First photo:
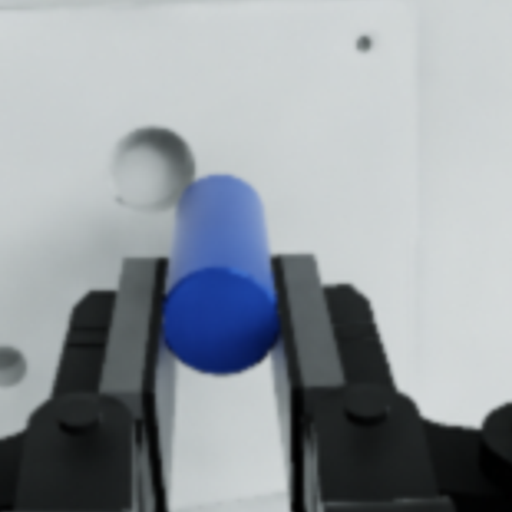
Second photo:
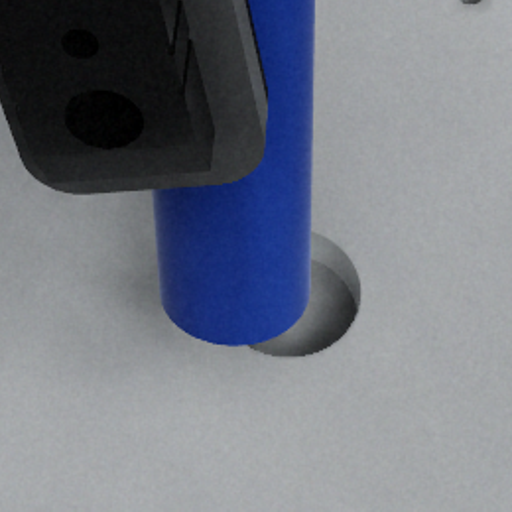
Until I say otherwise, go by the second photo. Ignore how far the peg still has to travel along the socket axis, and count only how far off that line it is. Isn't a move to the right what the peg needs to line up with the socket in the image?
Yes

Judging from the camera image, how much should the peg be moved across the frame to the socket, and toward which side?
6.0 mm toward the right

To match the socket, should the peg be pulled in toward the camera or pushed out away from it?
Pushed out

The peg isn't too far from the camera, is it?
No, it isn't.

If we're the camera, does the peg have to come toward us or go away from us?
away from us

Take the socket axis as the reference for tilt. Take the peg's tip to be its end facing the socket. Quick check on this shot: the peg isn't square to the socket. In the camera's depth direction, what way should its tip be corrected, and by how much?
Away from the camera, 15.3°

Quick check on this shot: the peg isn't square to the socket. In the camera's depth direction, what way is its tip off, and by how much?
Toward the camera, 15.3°

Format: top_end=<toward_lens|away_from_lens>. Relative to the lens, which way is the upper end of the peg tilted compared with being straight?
top_end=away_from_lens
